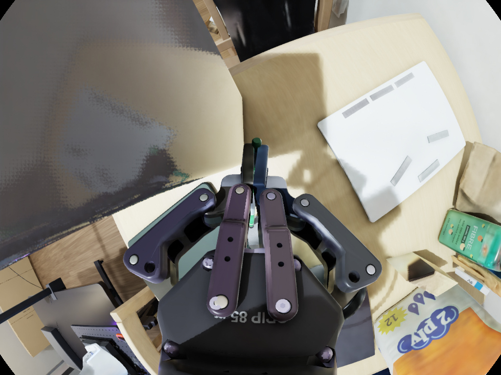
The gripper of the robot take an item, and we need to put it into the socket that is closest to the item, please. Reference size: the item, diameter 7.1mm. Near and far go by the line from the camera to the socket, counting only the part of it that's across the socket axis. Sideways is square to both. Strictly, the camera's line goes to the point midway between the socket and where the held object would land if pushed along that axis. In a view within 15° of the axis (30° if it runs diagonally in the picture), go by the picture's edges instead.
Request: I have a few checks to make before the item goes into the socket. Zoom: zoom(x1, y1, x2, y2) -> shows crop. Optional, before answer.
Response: zoom(190, 190, 290, 290)
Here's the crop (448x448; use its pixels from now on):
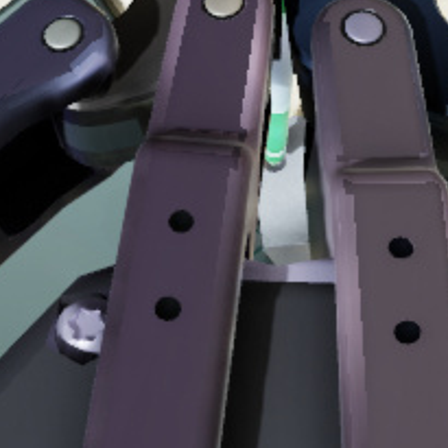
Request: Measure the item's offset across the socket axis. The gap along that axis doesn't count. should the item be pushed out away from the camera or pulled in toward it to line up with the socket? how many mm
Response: pushed out away from the camera, 1.7 mm
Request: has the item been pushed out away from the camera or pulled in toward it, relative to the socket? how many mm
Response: pulled in toward the camera, 1.7 mm
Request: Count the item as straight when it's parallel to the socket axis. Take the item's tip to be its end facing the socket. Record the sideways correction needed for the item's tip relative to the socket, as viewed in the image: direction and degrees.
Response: Right, 8°
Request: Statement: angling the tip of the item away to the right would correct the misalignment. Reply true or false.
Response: true
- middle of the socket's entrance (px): [274, 160]
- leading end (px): [273, 163]
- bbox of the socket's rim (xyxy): [261, 147, 286, 172]
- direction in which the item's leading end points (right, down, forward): [-0.02, 0.47, 0.88]
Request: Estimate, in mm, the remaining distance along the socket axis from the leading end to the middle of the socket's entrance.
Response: Can't tell exactly from this far: probably 0 to 12 mm. A closer look would settle it.
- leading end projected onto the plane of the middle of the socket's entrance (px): [274, 165]
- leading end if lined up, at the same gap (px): [273, 157]
